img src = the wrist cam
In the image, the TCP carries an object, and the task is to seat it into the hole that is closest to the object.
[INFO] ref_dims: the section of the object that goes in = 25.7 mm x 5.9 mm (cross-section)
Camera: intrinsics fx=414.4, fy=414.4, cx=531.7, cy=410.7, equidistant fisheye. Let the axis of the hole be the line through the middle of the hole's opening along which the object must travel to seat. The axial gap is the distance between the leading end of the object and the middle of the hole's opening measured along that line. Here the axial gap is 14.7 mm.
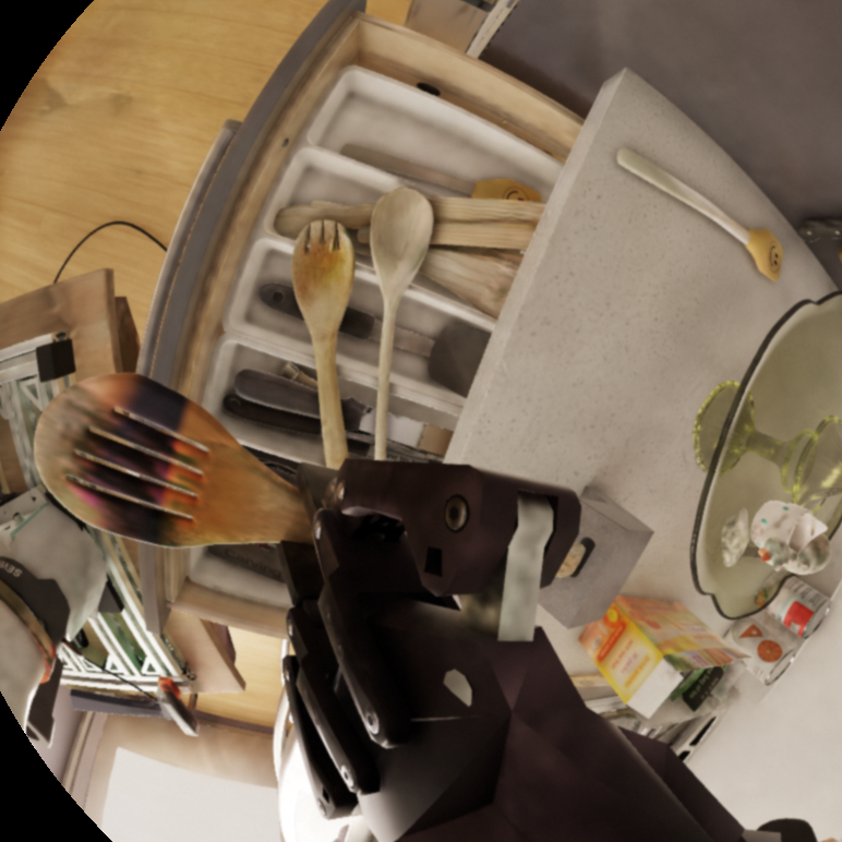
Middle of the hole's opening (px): [579, 557]
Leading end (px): [578, 560]
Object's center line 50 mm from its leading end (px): [524, 555]
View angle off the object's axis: 37°
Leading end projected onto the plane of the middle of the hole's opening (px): [589, 560]
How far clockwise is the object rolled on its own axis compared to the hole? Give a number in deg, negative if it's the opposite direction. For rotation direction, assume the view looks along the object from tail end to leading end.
0
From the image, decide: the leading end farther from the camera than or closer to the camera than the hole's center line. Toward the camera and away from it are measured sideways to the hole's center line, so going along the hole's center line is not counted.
Closer
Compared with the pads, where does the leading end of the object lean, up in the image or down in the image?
Down
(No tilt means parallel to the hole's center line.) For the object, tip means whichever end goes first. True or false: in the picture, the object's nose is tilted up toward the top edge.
False
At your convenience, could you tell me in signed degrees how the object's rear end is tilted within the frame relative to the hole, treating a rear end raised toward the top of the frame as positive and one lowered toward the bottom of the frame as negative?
+4°
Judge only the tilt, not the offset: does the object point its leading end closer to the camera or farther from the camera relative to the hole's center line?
Closer
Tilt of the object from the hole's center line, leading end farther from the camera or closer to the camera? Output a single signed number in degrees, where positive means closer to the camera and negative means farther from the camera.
6
